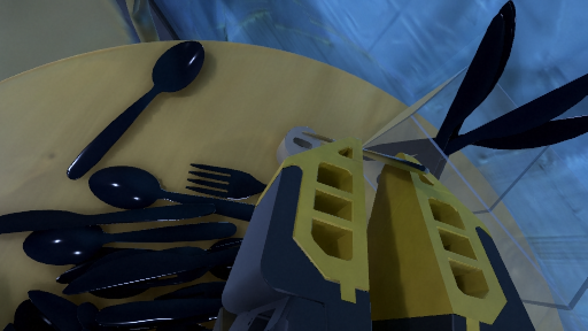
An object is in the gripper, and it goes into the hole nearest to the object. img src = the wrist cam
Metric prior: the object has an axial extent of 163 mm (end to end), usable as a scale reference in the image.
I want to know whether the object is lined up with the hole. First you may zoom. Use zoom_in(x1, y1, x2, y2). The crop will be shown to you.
zoom_in(260, 50, 380, 170)
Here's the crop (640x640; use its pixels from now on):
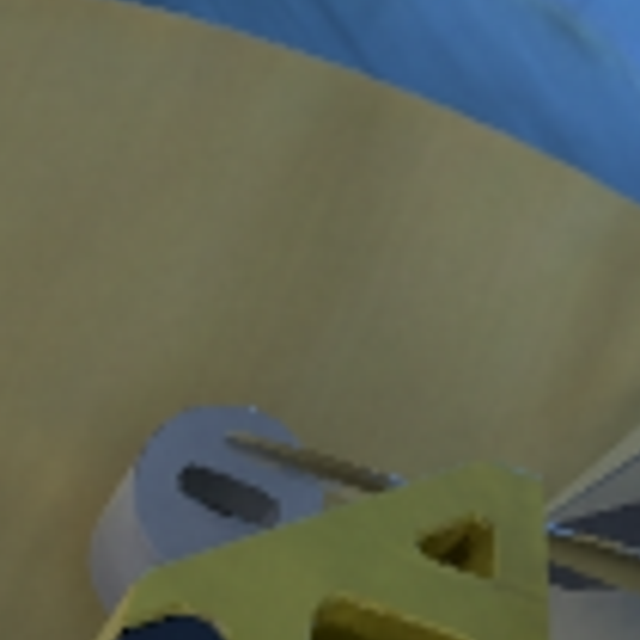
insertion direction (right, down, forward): [-0.22, 0.23, 0.95]
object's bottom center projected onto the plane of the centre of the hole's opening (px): (220, 493)
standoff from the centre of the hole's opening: 18.6 mm
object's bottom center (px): (254, 452)
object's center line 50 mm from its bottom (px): (351, 482)
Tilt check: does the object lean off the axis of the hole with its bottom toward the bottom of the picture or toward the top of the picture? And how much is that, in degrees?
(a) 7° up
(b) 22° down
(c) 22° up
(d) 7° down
c
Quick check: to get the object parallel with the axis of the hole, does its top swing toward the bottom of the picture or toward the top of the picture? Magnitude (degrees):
up, 22°
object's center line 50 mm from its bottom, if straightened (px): (375, 303)
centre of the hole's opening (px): (229, 496)
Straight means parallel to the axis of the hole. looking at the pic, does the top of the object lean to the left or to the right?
left
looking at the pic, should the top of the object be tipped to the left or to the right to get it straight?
right
